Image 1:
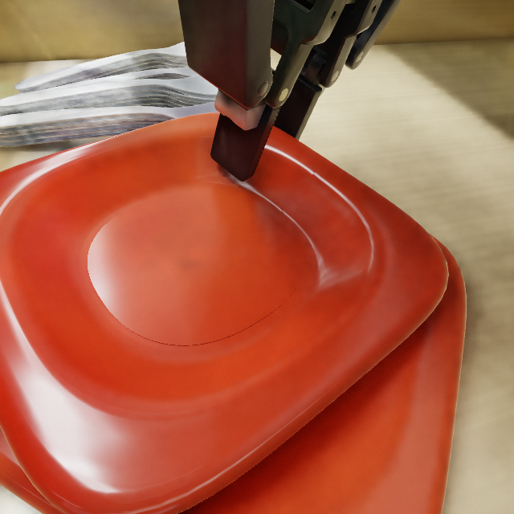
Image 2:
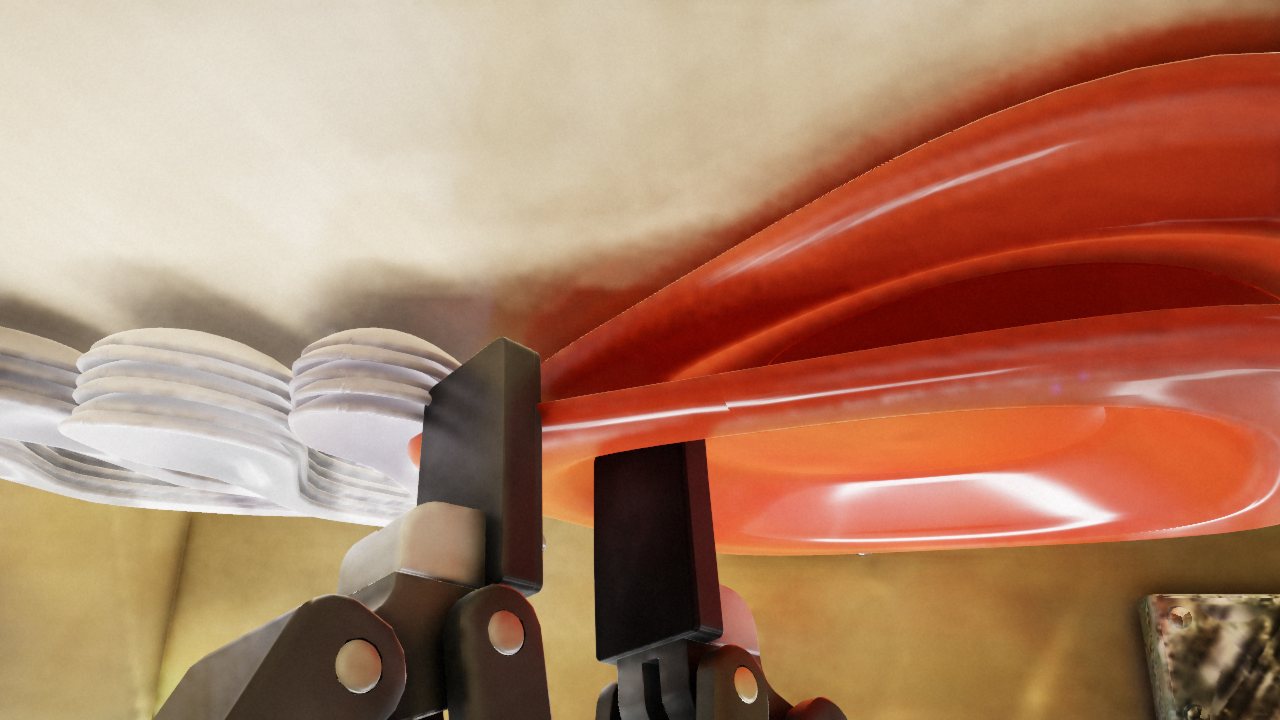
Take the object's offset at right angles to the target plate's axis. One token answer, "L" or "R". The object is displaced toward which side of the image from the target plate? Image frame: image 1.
L
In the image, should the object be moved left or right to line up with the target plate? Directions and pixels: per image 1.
Right
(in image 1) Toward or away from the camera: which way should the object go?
Toward the camera
